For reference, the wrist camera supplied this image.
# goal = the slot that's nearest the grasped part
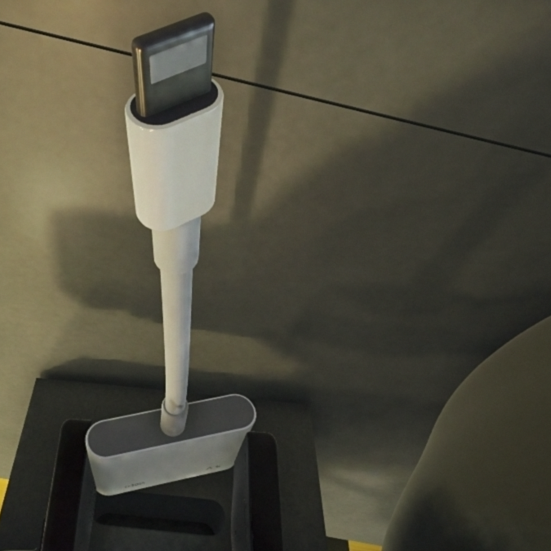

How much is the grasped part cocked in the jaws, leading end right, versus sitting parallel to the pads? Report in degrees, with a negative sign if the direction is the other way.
-0.7

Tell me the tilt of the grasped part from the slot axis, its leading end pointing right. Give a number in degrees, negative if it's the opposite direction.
0.0

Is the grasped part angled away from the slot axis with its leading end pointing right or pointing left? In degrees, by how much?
0.0 degrees

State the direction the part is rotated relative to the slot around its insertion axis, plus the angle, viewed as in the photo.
counterclockwise, 18.1°

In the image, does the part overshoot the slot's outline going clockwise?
No.

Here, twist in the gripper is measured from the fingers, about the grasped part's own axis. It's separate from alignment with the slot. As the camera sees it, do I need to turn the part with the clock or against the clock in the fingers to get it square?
with

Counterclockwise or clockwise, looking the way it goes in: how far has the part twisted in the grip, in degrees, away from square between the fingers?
counterclockwise, 16.9 degrees

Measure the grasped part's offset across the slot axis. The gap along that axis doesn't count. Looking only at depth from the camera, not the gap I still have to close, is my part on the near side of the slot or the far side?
It's on the far side.

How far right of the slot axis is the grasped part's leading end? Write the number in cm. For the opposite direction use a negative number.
0.0

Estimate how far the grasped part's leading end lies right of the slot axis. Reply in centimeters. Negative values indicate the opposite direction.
0.0

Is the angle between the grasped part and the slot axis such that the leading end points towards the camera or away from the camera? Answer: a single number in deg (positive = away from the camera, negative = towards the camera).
3.2

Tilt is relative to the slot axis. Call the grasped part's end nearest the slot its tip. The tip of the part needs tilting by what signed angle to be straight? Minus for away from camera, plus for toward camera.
+3.2°

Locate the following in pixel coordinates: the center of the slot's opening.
(157, 511)

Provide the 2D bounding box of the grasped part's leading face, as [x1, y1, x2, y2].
[92, 438, 235, 495]

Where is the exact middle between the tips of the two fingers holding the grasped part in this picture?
(169, 436)

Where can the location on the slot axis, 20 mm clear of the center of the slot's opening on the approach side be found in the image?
(161, 485)

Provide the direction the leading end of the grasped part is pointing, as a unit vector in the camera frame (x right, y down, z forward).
[-0.04, 0.61, 0.79]

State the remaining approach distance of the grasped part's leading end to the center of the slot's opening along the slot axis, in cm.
2.5 cm

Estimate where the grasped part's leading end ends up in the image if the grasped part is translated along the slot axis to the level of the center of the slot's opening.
(160, 501)

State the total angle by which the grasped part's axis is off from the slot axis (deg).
3.2 degrees
